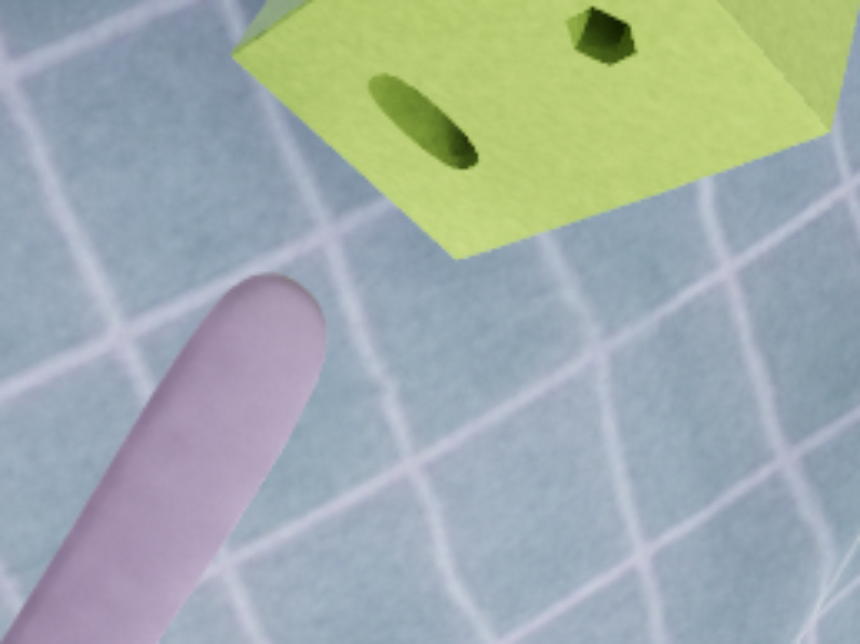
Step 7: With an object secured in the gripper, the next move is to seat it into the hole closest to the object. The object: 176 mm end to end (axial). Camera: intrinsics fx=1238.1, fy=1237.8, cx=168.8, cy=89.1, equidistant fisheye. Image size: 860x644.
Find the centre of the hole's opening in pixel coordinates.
(423, 122)
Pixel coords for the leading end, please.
(300, 286)
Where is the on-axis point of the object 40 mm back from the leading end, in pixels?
(119, 569)
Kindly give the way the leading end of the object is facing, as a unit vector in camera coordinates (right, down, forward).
[0.52, -0.69, 0.50]
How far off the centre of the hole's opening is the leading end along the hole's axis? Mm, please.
29.4 mm
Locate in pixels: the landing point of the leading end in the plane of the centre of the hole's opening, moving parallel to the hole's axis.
(402, 112)
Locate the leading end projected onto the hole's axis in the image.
(323, 298)
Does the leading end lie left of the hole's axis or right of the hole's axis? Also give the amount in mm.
Left, 3.1 mm
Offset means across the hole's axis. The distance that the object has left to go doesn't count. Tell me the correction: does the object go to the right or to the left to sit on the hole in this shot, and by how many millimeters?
To the right, 3.1 millimeters
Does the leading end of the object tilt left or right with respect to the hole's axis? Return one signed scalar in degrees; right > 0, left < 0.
1
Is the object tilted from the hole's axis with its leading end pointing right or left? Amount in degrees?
Right, 1°
